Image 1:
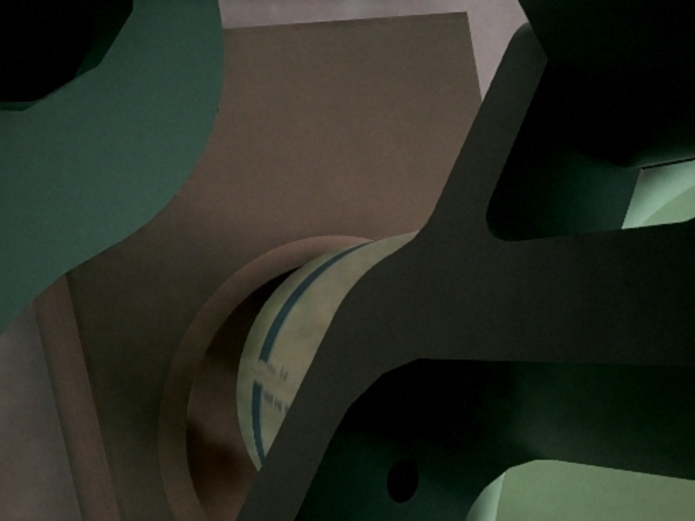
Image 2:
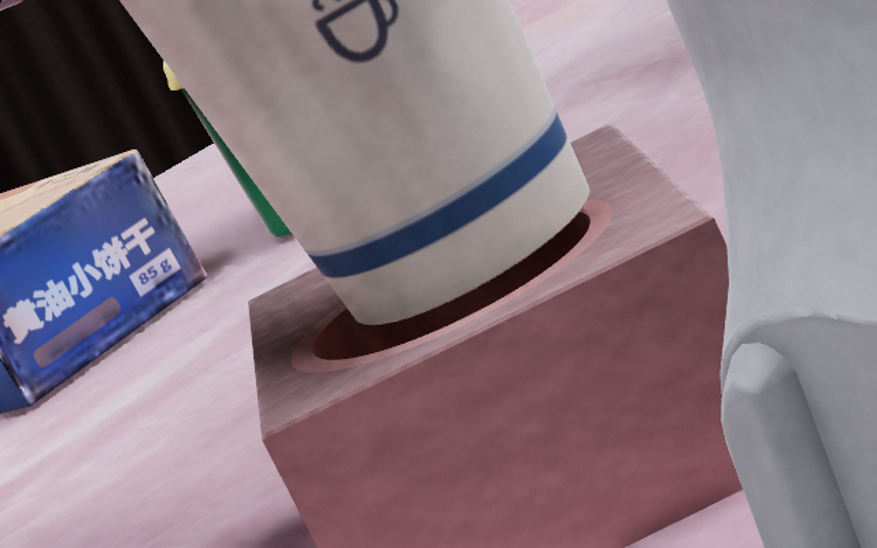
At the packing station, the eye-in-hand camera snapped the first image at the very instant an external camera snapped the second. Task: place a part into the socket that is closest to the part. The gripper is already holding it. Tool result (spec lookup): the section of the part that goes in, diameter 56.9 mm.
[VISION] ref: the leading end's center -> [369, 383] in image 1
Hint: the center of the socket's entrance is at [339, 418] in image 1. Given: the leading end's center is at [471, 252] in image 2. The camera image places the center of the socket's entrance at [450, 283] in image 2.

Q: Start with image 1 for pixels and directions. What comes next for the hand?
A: Swing the part's back end 3 degrees toward the top of the picture and 3 degrees to the far side, pivoting on its leading end. Shift the part 8 mm toward the bottom of the picture and 3 mm to the near side. Then guide it straight in.
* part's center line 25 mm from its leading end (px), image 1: [443, 409]
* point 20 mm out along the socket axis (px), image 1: [398, 438]
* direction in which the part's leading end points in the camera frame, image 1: [-0.44, -0.02, 0.90]
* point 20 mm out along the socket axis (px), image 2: [405, 191]
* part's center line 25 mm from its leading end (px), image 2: [408, 141]
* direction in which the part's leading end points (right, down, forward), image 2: [0.48, 0.84, 0.24]
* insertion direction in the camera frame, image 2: [0.43, 0.88, 0.22]
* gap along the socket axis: 2 mm
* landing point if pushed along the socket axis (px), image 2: [477, 263]
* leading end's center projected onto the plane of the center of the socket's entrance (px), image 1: [362, 381]

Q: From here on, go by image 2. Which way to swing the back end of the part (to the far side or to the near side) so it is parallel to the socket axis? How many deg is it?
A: 1 degree to the far side

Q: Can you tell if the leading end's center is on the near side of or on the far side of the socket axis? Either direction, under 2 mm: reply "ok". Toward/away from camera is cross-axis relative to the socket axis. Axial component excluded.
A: far side

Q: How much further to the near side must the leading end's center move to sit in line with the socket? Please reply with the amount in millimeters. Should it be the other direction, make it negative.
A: 5
